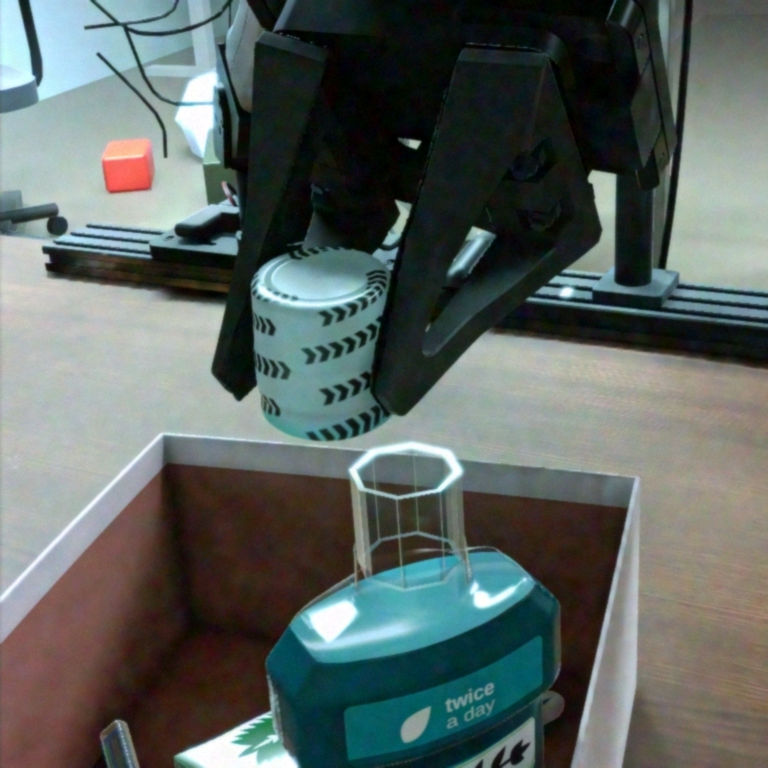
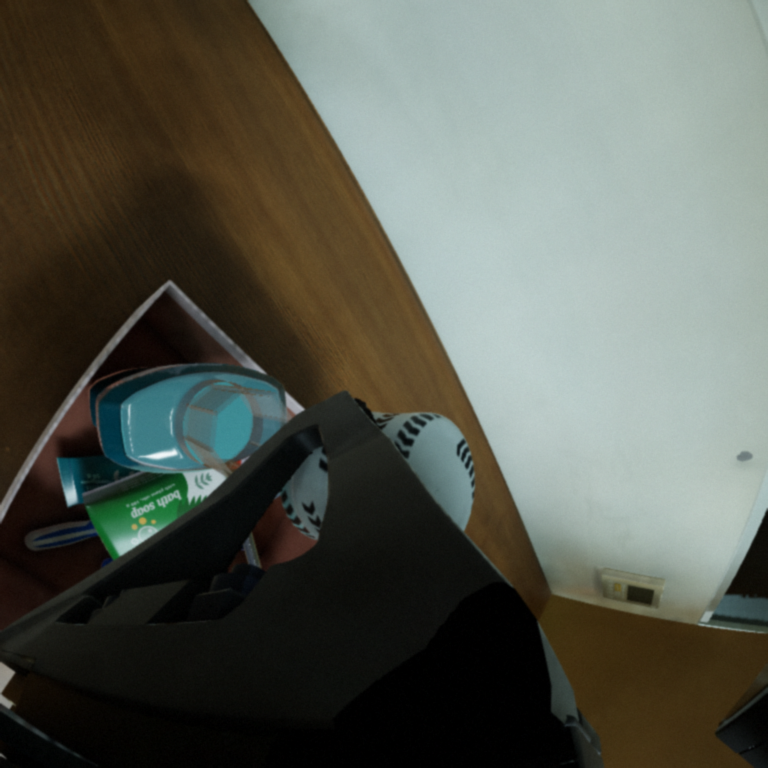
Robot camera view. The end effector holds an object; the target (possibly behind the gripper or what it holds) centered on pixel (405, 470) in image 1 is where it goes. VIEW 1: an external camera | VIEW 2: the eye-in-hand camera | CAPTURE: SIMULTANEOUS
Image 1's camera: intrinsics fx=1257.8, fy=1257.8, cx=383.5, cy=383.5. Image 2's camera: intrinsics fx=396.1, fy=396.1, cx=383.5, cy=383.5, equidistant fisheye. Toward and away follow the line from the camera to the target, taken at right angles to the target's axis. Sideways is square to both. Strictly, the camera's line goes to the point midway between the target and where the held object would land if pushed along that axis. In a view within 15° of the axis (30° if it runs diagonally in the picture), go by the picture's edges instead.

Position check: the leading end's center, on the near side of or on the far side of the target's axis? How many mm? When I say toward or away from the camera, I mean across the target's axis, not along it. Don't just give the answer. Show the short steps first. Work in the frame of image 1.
Image 1: leading end at (330, 404), target at (405, 470)
Image 2: leading end at (330, 478), target at (253, 435)
Let g be the gap along the axis, d the offset away from image 1's camera, and s the offset to the right in image 1
s ≈ -16.2 mm
In image 1 it looks 16.5 mm out along the axis: 0.87 g + 0.49 d + 0.02 s = 16.5
In image 2 it looks 5.0 mm across the axis (down is positive): 1.0 d - 0.01 s = 5.0
Solving: g = 16.6 mm, d = 4.8 mm
Final answer: 4.8 mm to the far side

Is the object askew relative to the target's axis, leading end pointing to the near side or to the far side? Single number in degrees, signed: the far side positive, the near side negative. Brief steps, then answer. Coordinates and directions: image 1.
If it were straight, the object would be seen about 64° from end-on
It's seen about 57° from end-on
Its tail end leans 64 - 57 = 7° to the near side, so its leading end points to the far side
Final answer: 7

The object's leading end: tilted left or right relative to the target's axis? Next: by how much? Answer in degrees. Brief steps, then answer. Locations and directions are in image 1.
Leading end at (330, 404)
30 mm back along its center line: (322, 290)
If it were straight, that would be at (319, 283)
The difference has a component of 2.3 px right
At about 4.51 px/mm, that's 2.3 / 4.51 = 0.5 mm
Its tail end leans asin(0.5 / 30) = 1° that way, so its leading end points left
Final answer: 1° left
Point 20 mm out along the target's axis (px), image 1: (400, 394)
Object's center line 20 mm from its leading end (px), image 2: (387, 485)
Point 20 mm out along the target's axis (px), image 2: (292, 447)
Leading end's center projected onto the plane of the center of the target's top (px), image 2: (296, 466)
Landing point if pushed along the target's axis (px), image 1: (336, 466)

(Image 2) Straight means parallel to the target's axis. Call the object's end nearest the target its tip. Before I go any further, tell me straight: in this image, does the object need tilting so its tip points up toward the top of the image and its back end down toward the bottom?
Yes

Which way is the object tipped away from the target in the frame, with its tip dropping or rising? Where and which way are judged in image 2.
dropping

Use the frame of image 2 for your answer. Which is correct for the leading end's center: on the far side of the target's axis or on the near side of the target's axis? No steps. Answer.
Far side
